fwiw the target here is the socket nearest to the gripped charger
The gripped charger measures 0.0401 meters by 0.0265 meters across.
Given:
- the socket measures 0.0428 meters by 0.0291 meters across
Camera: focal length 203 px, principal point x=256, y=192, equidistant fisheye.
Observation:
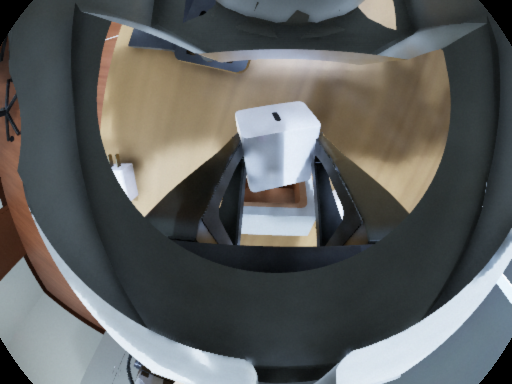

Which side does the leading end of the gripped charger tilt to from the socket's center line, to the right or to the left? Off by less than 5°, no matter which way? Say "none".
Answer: none

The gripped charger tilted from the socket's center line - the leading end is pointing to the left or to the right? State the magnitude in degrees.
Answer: Right, 3.0°
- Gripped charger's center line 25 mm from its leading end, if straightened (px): x=278, y=162
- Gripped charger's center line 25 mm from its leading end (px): x=276, y=161
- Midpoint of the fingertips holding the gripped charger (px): x=279, y=140

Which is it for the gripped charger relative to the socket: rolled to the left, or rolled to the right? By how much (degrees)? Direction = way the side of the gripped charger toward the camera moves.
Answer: Right, 16.0°

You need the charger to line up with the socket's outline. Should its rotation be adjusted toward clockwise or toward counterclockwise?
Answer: It should be adjusted toward clockwise.

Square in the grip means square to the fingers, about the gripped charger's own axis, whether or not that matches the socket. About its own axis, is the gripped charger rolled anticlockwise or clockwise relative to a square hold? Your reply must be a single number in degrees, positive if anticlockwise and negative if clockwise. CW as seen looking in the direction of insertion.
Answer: 16.5

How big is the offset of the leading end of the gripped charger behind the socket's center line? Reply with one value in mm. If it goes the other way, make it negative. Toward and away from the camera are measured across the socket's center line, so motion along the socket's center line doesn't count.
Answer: -2
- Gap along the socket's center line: 3 mm
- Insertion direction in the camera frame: [0.02, 0.58, 0.82]
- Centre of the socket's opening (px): x=270, y=186
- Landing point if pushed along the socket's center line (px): x=275, y=188

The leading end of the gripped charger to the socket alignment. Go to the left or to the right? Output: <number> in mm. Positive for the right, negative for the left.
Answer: -4

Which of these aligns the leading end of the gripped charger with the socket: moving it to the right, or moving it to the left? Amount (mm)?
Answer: Left, 4 mm
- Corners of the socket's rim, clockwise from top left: x=243, y=170, x=297, y=172, x=300, y=203, x=239, y=201
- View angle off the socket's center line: 37.1°
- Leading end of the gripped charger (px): x=276, y=186
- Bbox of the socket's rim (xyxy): [239, 170, 300, 203]

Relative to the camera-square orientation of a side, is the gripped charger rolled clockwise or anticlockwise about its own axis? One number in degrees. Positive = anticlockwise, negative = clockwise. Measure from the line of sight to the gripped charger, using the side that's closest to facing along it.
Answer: 16.9
